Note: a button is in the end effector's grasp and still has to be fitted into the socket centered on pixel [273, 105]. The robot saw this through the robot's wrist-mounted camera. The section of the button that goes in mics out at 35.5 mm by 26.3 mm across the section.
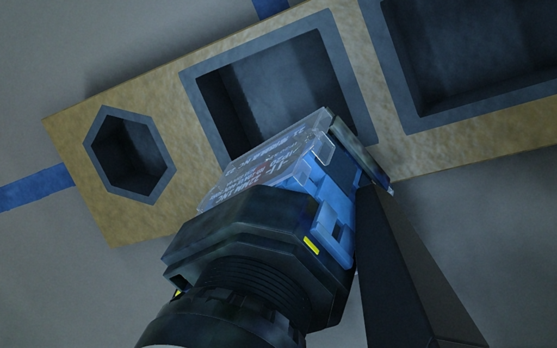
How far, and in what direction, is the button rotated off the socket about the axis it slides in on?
13 degrees counterclockwise
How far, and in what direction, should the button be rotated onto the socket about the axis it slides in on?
13 degrees clockwise
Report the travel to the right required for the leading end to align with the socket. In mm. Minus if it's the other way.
-12.7
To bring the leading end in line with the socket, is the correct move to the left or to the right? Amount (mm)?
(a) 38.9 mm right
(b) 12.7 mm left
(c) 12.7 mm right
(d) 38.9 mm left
b
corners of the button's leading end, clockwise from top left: (227, 162), (329, 100), (399, 186), (293, 232)
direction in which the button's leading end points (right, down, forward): [0.31, -0.60, 0.73]
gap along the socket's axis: 8.4 mm
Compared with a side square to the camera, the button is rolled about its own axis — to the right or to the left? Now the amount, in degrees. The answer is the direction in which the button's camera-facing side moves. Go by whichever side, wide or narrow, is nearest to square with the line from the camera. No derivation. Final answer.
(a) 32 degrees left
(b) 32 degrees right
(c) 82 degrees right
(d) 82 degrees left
b
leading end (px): (309, 174)
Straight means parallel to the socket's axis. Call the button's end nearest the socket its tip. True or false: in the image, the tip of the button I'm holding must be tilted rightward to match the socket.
True
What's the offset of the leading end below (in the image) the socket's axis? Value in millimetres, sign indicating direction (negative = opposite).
13.0
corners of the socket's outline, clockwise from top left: (194, 78), (317, 27), (358, 135), (236, 171)
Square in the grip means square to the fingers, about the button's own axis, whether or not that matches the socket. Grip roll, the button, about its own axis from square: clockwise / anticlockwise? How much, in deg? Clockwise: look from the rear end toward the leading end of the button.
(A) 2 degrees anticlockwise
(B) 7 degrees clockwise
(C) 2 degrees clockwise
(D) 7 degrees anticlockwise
D
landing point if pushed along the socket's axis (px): (319, 161)
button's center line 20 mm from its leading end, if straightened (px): (278, 212)
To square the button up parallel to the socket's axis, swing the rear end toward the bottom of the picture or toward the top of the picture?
up
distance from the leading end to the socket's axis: 18.1 mm
